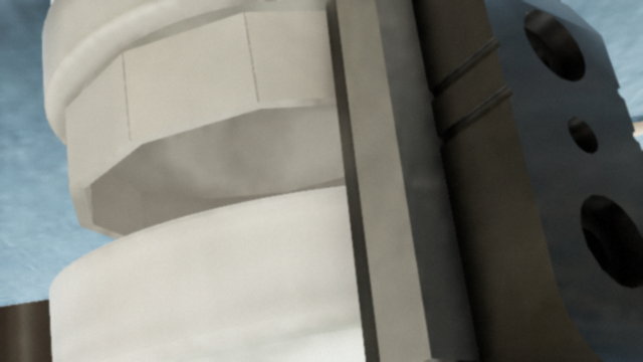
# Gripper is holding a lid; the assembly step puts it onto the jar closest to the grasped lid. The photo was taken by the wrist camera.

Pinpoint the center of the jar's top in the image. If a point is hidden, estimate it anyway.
(280, 192)

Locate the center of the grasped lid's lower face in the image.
(294, 263)

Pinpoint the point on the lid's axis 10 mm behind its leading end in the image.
(309, 352)

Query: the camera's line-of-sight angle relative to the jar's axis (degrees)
71

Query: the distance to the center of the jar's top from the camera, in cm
7.8 cm

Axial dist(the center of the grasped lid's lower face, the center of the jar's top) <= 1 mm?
no

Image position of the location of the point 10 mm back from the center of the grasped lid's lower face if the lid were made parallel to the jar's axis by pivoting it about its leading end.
(309, 352)

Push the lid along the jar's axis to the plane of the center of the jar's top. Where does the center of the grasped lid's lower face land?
(284, 198)

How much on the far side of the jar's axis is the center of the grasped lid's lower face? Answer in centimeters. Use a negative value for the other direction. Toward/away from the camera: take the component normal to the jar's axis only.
0.24

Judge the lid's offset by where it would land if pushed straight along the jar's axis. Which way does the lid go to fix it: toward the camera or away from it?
Toward the camera, 2.4 mm.

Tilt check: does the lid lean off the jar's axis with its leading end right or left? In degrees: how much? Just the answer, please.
0°

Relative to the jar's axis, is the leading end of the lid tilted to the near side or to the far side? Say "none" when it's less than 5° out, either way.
none
